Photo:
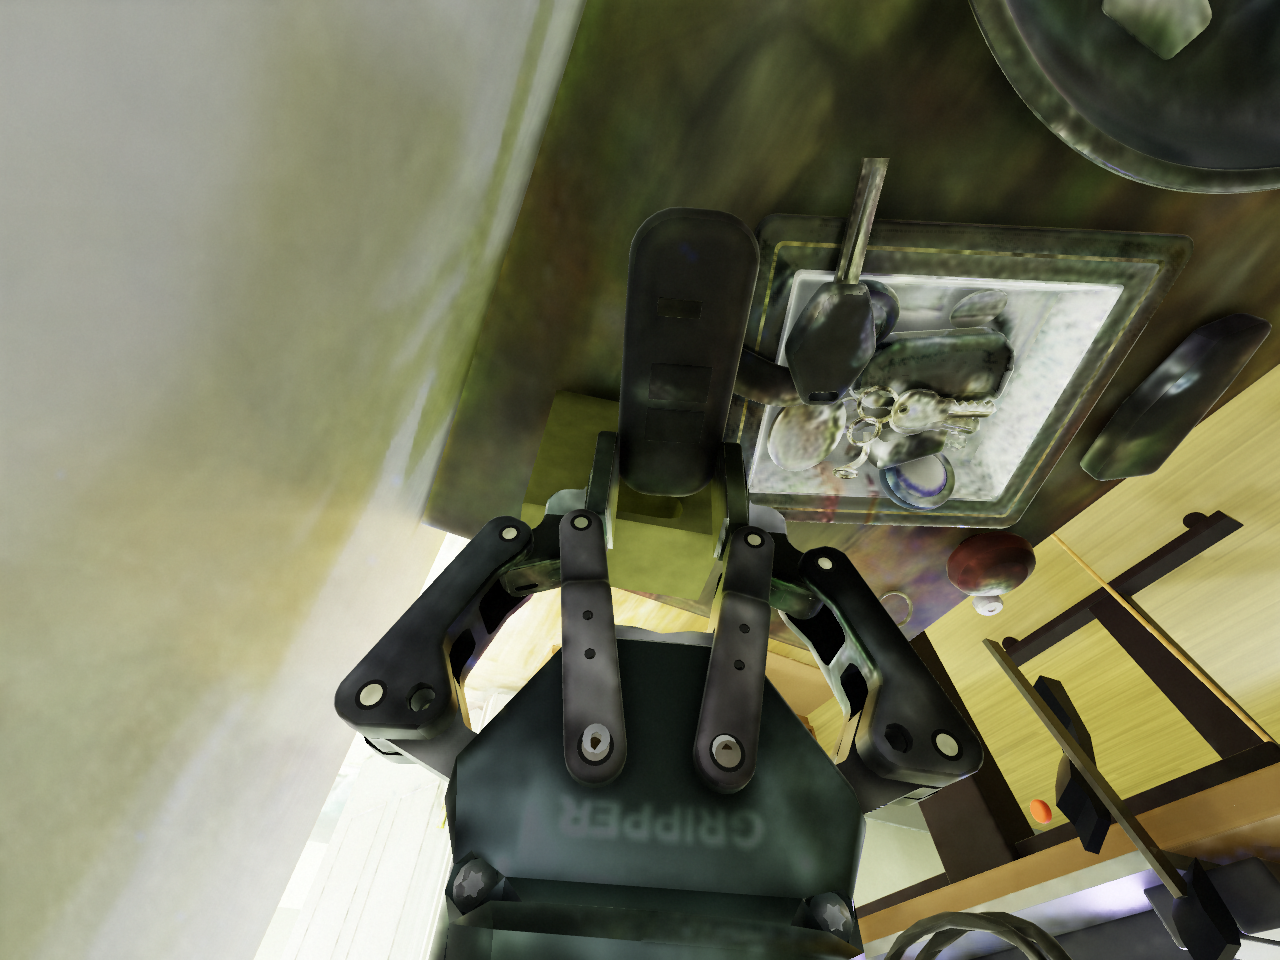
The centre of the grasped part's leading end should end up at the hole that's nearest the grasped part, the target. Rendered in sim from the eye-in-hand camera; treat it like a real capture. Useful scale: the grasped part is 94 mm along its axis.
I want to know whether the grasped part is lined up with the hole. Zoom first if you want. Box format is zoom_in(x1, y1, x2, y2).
zoom_in(450, 120, 900, 570)
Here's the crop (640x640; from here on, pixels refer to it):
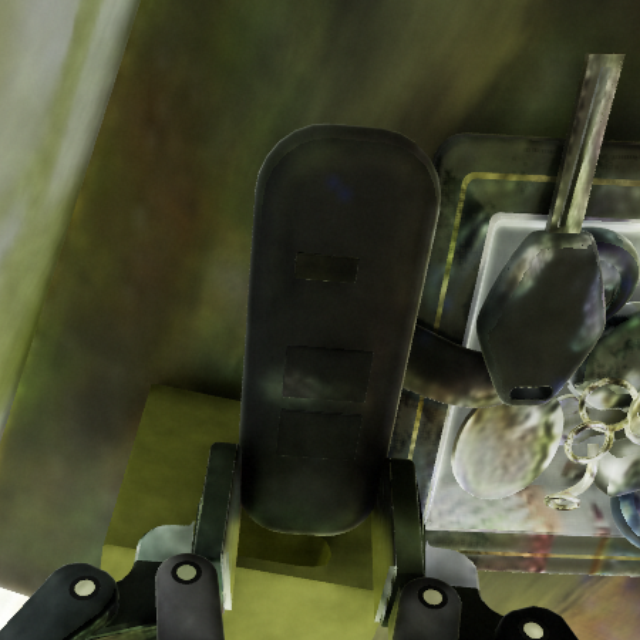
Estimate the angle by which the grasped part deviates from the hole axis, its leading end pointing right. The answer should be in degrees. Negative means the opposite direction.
8
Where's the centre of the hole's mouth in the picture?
(262, 541)
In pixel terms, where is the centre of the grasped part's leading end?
(302, 527)
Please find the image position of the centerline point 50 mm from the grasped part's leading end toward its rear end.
(326, 348)
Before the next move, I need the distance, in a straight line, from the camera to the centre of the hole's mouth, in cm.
19.1 cm
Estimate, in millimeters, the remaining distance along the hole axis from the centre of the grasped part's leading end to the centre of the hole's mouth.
7 mm
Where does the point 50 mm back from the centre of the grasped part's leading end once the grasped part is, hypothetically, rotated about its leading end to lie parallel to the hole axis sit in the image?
(358, 353)
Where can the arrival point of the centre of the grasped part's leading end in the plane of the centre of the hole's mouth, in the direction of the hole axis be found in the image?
(295, 548)
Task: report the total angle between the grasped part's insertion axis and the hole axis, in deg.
8°
